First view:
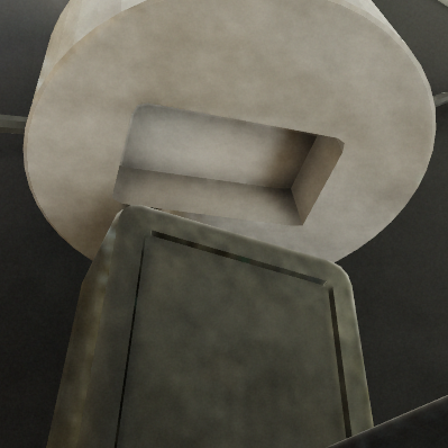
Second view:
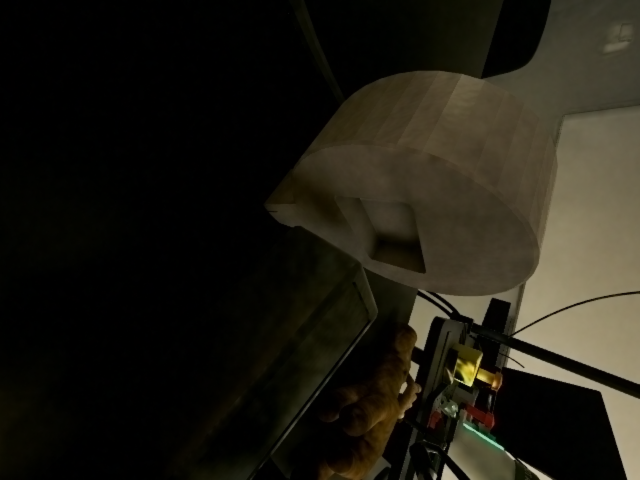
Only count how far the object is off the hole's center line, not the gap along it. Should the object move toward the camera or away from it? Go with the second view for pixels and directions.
toward
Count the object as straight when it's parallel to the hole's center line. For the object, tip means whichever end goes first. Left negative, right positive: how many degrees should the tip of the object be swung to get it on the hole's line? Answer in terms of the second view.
-11.1°
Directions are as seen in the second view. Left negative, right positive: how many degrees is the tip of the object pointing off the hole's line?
11.1°
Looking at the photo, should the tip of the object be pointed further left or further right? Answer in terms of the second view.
It should be pointed further left.
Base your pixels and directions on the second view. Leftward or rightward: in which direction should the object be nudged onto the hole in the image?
Rightward
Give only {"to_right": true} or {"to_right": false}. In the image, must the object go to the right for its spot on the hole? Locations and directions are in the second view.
{"to_right": true}
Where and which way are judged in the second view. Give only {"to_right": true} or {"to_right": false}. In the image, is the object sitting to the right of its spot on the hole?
{"to_right": false}
